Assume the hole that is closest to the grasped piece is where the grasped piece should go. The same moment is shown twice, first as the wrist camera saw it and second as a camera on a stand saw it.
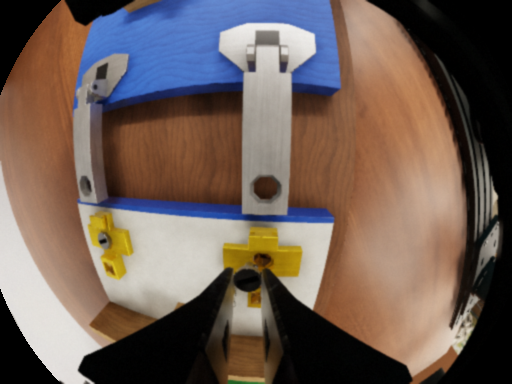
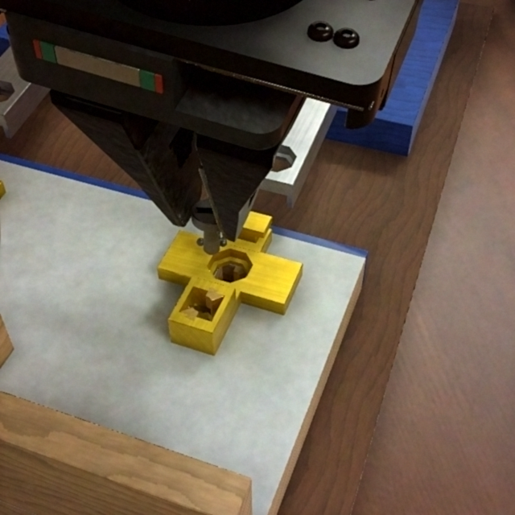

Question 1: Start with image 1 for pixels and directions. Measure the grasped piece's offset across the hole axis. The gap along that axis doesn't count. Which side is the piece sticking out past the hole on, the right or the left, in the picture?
left

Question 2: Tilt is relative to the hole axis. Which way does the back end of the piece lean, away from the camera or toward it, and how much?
Toward the camera, 8.6 degrees.

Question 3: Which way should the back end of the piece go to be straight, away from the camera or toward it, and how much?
Away from the camera, 8.6 degrees.

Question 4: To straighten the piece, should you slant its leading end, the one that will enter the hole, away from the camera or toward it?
toward
